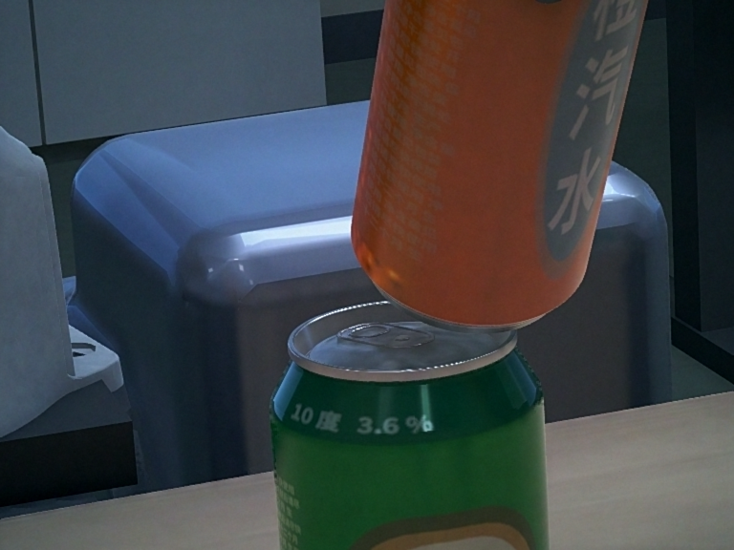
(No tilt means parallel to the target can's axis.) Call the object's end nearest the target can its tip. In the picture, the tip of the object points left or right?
left
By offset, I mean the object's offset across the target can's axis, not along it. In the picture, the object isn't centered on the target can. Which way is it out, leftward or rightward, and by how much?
Rightward, 15.9 mm
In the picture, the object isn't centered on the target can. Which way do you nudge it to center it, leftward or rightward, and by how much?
Leftward, 15.9 mm
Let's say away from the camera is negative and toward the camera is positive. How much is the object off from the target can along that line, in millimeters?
-3.9 mm
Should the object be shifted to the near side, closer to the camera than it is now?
Yes
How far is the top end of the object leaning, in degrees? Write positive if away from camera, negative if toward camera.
-25°
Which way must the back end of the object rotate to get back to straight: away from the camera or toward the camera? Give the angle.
Away from the camera, 25°
